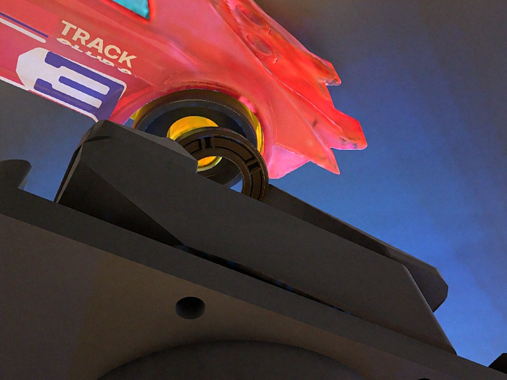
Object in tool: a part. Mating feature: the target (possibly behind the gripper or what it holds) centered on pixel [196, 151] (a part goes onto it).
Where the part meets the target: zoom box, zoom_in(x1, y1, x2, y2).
zoom_in(100, 90, 280, 270)
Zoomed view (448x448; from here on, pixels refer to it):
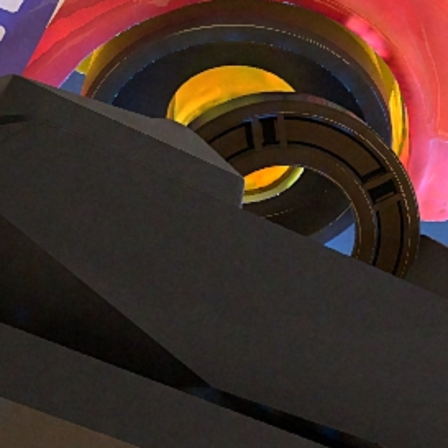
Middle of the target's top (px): (241, 154)
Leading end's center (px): (276, 222)
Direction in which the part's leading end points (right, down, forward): [-0.20, -0.31, 0.93]
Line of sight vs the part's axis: 18°
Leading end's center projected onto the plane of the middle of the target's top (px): (274, 173)

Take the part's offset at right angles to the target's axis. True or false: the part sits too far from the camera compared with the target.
True

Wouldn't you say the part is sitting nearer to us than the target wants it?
No

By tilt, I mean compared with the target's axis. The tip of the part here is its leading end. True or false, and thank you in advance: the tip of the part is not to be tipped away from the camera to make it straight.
True

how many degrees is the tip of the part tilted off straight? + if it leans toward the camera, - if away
-25°
